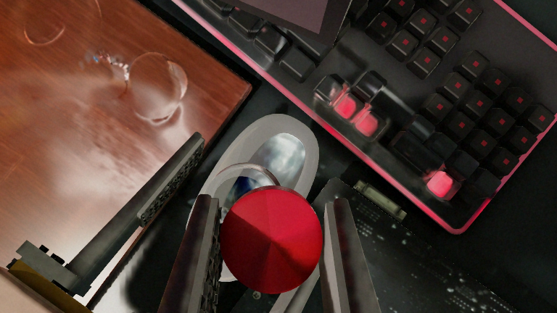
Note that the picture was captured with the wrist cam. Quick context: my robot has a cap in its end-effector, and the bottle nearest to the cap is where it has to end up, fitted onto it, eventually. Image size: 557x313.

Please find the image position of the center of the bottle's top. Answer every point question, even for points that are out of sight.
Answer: (240, 205)
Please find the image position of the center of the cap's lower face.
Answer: (272, 232)
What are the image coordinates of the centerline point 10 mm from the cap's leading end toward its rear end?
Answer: (271, 237)
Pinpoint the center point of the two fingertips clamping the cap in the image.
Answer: (271, 230)
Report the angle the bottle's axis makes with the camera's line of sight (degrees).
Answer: 6°
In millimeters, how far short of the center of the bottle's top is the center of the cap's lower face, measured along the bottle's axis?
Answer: Unclear when looking along the axis: roughly 0 to 10 mm. A look from the side would help.
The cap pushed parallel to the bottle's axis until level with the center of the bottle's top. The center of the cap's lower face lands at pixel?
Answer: (272, 231)
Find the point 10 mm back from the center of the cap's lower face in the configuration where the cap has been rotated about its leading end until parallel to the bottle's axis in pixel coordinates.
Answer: (271, 236)
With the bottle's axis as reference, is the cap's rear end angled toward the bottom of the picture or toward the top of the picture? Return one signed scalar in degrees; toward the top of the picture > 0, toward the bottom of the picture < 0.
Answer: -1
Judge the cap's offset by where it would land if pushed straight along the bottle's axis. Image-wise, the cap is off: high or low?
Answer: Low
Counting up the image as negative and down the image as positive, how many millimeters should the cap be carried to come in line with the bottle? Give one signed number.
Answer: -8.6 mm
